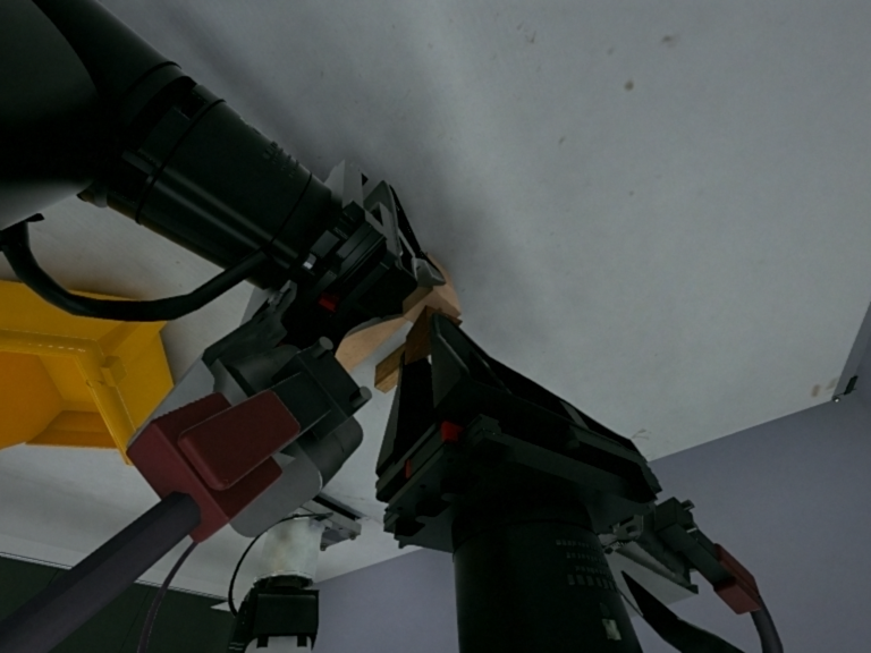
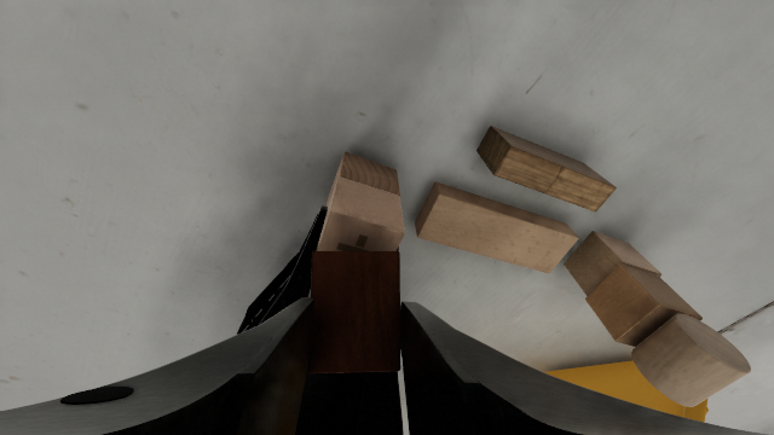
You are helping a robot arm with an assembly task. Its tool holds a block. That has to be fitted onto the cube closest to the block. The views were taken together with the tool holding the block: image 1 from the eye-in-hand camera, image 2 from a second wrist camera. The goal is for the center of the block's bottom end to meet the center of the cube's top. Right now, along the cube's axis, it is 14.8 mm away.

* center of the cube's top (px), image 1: (432, 315)
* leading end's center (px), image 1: (433, 328)
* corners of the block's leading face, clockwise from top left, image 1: (425, 304), (463, 320), (440, 350), (405, 336)
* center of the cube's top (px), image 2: (357, 251)
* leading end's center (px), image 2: (356, 278)
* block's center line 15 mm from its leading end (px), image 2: (355, 312)
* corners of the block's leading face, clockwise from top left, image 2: (312, 249), (399, 250), (394, 303), (318, 304)
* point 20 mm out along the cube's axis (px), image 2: (355, 287)
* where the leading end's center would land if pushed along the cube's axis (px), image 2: (358, 252)
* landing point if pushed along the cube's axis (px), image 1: (431, 315)
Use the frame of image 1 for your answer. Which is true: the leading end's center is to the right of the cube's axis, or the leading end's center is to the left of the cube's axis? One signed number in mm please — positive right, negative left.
-0.7
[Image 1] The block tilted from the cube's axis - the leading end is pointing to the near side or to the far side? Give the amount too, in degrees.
0.5° to the far side
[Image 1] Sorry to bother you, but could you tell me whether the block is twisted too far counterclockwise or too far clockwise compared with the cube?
Counterclockwise
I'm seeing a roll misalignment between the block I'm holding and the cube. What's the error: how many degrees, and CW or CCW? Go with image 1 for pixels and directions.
17.8° CCW
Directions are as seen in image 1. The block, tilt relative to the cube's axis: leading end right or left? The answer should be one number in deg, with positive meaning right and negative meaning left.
+2.9
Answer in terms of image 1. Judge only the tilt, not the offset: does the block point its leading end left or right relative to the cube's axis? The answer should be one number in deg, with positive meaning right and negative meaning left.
+2.9
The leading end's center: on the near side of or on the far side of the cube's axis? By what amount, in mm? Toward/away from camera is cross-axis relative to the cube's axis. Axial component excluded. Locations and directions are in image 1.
0.2 mm to the near side
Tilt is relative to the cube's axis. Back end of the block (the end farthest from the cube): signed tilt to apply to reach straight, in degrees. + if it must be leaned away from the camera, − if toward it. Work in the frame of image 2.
-2.6°
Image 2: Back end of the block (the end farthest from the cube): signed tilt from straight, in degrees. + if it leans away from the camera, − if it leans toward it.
2.6°
